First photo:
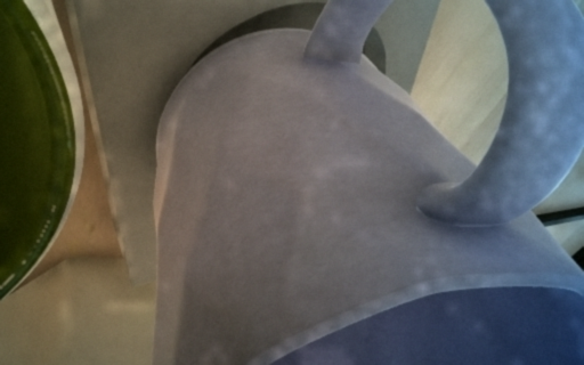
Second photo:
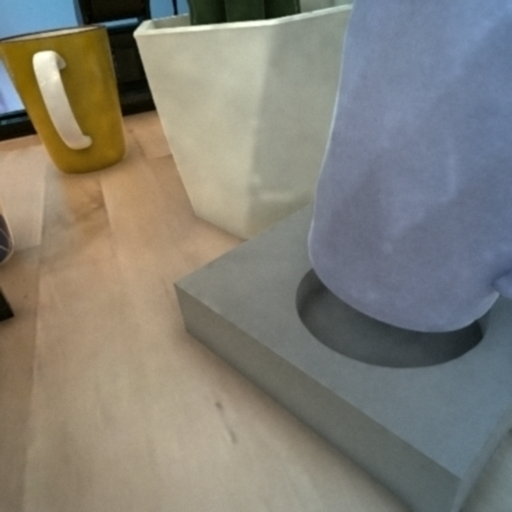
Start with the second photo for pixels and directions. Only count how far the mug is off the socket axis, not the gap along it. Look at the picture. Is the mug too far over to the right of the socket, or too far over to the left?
right
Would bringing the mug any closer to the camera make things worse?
No
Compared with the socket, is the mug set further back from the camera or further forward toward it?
Further back
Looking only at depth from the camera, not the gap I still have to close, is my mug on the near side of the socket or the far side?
It's on the far side.
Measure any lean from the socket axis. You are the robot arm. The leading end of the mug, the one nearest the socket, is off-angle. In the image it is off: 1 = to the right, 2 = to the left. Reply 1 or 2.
2
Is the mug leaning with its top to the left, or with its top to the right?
Top to the right
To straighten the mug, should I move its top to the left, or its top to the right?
Top to the left
